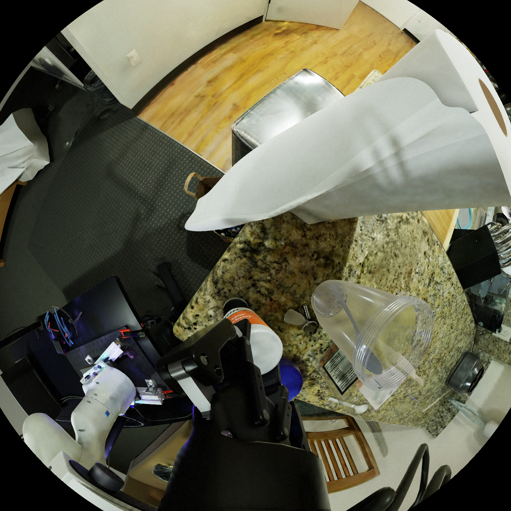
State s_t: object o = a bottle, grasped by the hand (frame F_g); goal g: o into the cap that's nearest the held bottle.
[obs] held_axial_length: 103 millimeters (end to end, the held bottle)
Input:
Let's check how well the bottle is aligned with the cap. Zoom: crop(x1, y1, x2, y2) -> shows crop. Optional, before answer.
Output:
crop(190, 260, 310, 380)
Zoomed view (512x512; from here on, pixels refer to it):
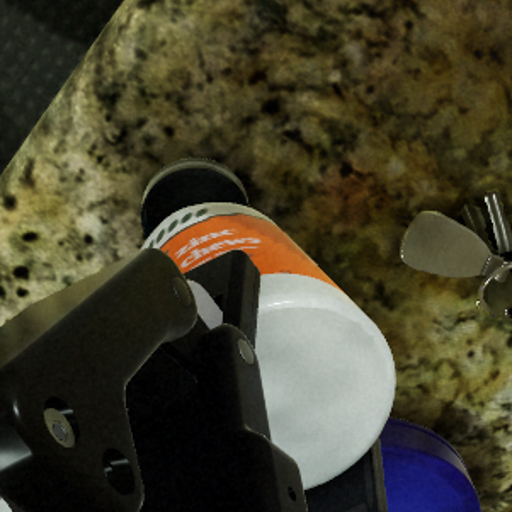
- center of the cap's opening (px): (195, 219)
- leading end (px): (202, 259)
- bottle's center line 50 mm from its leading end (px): (235, 315)
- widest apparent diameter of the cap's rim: 103 px
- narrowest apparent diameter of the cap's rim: 94 px
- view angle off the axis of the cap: 22°
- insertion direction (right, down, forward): [-0.11, -0.10, 0.99]
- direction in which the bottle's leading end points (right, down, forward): [-0.26, 0.00, 0.97]
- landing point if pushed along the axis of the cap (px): (200, 218)
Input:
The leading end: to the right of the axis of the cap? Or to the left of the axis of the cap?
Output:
right
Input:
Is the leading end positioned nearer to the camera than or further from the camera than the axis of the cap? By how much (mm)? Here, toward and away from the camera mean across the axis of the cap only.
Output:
nearer, 0.5 mm
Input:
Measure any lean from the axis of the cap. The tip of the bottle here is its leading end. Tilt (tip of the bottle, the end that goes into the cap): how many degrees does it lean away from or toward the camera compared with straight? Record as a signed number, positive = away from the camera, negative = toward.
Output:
6°
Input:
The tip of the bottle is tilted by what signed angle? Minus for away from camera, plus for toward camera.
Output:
-6°
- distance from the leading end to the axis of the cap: 1.6 mm
